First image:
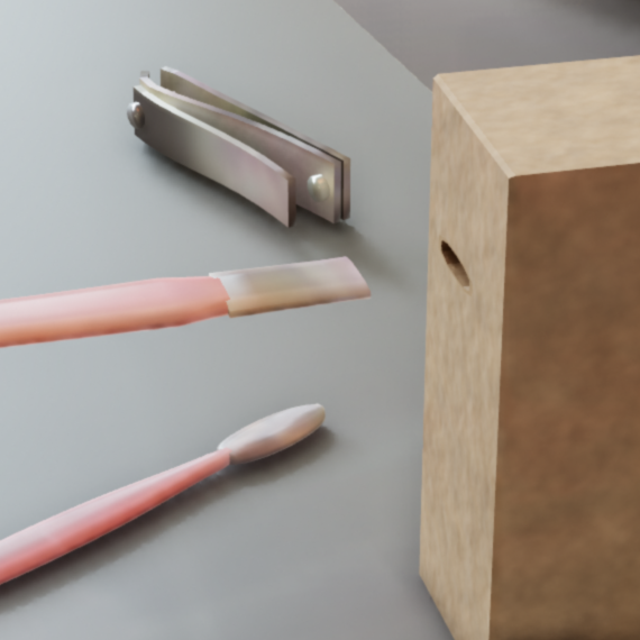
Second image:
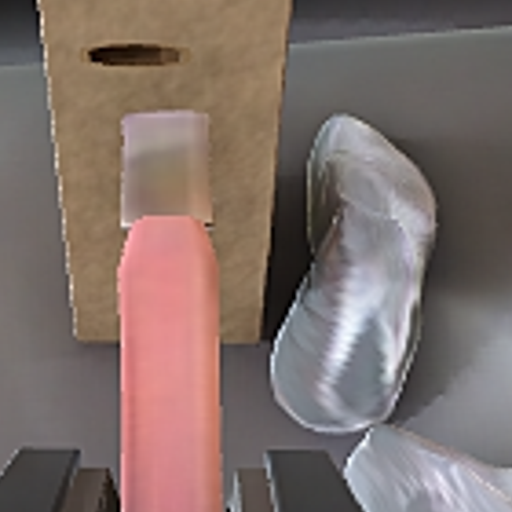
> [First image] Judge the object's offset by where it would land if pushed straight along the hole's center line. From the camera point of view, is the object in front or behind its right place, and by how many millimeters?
In front, 3.8 mm
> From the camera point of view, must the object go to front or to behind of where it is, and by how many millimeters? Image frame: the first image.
To behind, 3.8 mm
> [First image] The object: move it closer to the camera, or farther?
Farther
